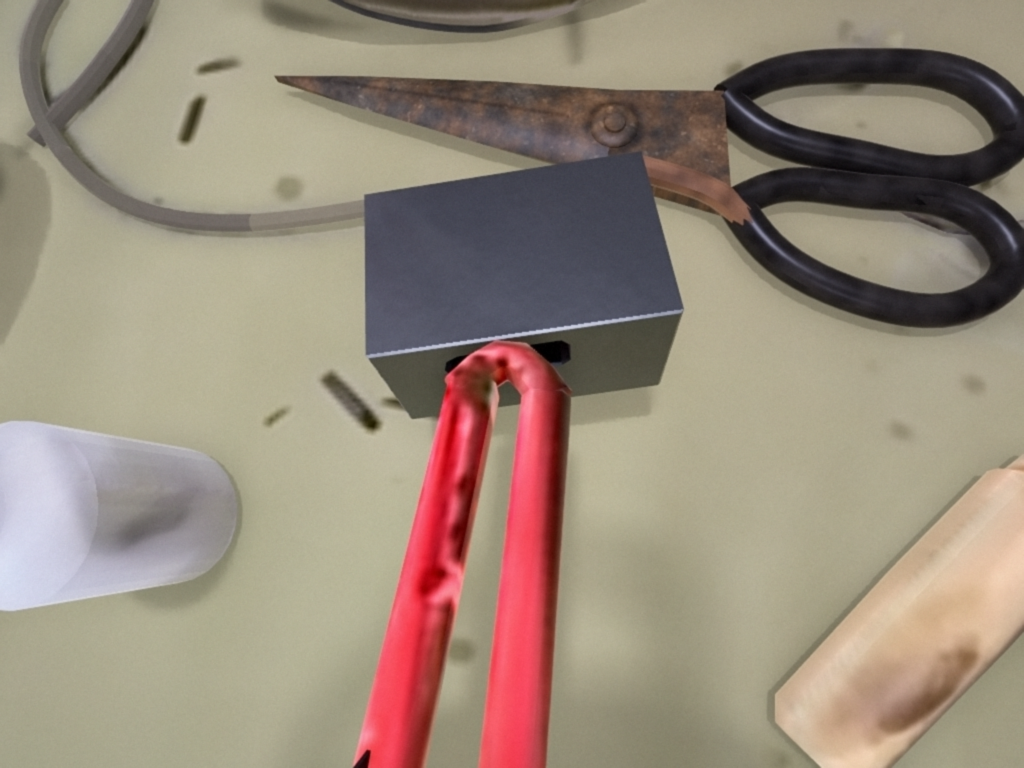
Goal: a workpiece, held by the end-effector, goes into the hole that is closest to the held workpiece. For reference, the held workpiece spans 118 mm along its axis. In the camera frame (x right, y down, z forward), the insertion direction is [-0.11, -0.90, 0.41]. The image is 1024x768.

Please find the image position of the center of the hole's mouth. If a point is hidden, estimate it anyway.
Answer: [507, 361]

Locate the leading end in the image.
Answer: [512, 344]

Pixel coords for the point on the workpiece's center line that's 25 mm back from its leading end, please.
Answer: [490, 478]

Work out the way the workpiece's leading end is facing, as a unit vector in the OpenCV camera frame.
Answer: [0.14, -0.87, 0.47]

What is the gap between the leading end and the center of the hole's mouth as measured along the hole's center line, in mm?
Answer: 1.4

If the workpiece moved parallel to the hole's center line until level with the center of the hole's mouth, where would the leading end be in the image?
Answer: [511, 337]

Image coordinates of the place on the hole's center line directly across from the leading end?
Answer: [508, 367]

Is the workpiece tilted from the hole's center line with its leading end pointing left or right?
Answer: right

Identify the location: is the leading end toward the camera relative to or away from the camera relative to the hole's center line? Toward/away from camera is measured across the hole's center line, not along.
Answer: toward

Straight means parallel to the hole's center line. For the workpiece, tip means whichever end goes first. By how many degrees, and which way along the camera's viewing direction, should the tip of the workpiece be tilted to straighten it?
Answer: 5° toward the camera

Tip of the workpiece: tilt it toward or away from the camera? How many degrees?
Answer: Toward, 5°
